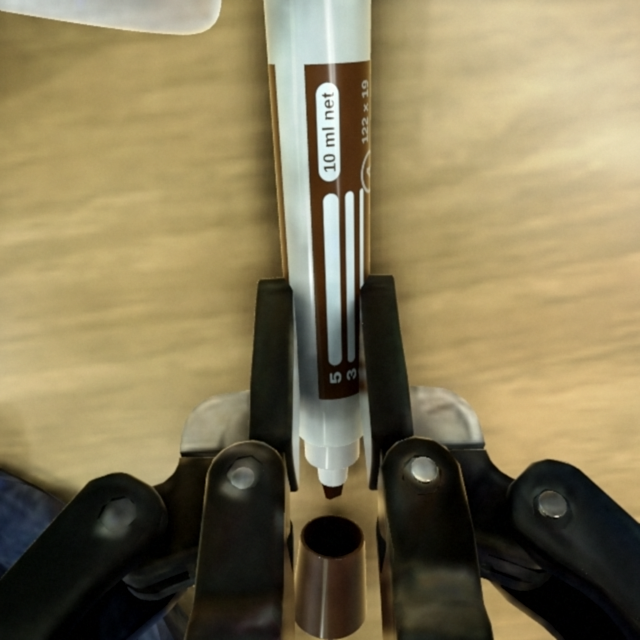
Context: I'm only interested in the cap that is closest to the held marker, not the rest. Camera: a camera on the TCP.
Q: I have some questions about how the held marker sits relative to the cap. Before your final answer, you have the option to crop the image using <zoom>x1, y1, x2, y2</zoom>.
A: <zoom>230, 390, 480, 640</zoom>
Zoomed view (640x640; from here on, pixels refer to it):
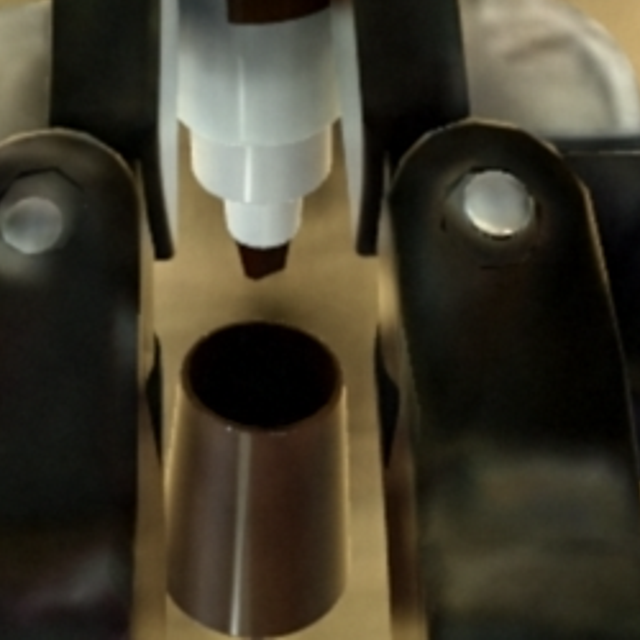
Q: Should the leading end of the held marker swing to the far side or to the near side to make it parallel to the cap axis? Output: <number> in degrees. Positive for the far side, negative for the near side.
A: -2
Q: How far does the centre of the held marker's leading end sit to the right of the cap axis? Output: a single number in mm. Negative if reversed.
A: 0.2
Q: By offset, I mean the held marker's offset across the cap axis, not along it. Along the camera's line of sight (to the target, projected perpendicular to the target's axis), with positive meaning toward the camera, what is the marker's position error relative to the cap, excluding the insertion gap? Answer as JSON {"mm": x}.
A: {"mm": -4.1}
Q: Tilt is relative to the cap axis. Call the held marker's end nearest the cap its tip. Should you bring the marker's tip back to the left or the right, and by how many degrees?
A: The left, 4°
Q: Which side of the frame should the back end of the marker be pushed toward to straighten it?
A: Right
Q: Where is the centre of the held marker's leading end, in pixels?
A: [268, 277]
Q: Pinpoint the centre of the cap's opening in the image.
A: [262, 372]
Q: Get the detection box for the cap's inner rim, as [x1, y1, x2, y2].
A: [187, 323, 337, 426]
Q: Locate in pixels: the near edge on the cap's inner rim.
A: [259, 427]
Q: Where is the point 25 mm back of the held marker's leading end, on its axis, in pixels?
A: [261, 50]
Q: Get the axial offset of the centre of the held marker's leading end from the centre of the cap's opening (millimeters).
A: 7.6 mm
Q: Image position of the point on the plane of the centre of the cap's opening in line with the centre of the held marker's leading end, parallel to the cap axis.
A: [265, 343]
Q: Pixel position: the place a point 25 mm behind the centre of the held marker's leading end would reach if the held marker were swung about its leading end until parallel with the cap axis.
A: [280, 44]
